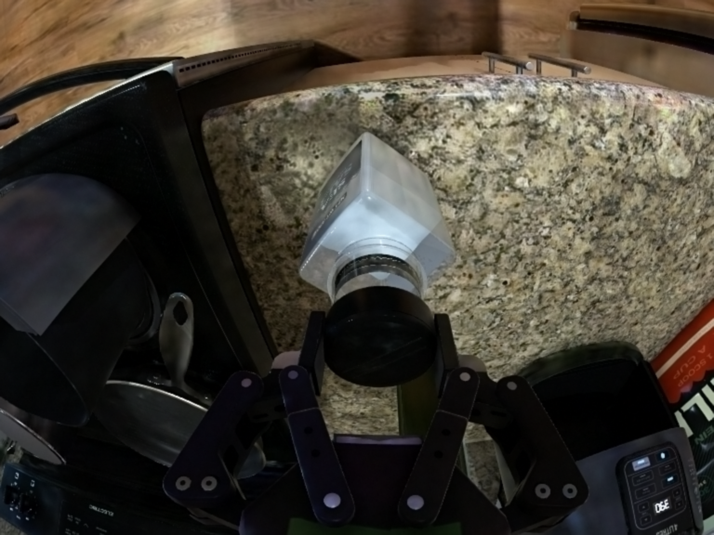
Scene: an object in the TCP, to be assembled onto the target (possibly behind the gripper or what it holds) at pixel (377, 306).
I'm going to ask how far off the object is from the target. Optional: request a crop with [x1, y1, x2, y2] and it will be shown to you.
[240, 190, 430, 380]
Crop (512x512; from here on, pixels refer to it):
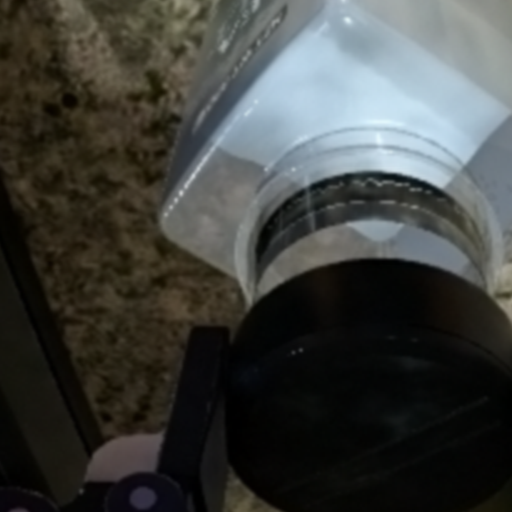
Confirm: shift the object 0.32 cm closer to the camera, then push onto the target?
Yes. It's already straight, so go ahead.
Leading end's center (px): [375, 367]
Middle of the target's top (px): [371, 315]
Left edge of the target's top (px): [245, 318]
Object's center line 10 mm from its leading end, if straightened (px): [377, 407]
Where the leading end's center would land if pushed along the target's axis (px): [374, 326]
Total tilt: 1 deg
